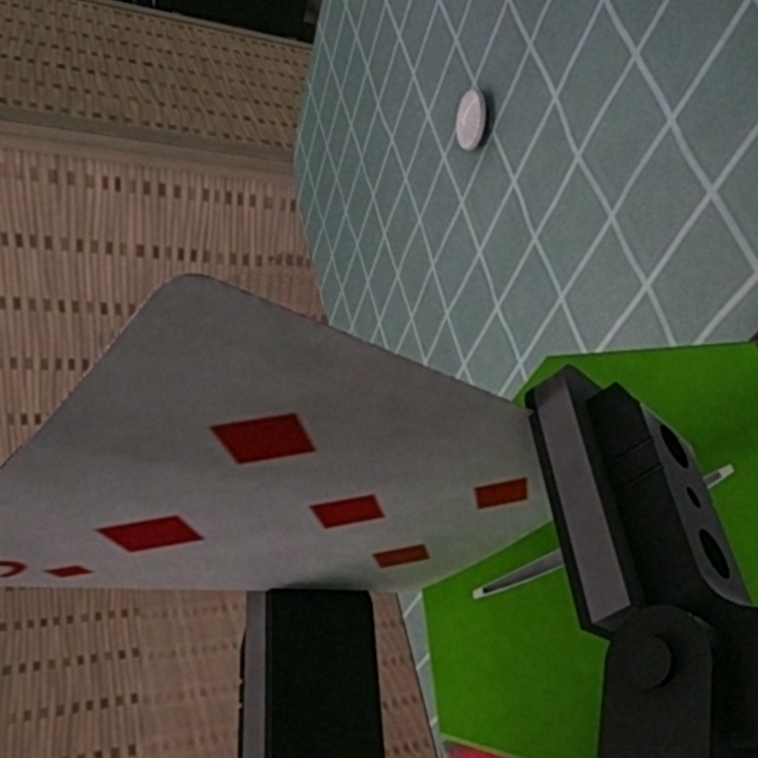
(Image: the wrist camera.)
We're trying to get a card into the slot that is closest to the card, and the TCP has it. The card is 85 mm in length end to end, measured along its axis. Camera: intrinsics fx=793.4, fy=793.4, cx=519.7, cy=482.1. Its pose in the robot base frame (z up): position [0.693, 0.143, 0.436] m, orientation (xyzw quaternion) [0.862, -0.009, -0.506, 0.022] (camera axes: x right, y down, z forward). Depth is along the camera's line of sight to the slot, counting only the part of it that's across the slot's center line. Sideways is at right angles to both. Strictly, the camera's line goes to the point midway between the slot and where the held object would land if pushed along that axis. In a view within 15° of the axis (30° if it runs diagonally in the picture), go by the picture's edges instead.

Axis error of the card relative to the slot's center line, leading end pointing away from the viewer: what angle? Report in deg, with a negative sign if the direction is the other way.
7.9
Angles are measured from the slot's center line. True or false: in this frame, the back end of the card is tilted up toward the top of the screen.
False
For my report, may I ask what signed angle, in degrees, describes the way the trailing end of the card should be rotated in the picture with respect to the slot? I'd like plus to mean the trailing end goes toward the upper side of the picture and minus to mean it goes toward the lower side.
+12.4°
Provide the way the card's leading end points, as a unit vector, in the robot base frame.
[-0.44, -0.18, -0.88]
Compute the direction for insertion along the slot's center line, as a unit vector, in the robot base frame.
[-0.39, -0.43, -0.82]
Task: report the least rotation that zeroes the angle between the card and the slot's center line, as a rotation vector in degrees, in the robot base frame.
[-13, -1, 7]
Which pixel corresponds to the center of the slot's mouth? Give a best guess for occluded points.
(595,540)
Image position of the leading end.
(520,534)
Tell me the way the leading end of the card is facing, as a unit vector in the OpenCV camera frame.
[0.56, 0.14, 0.82]
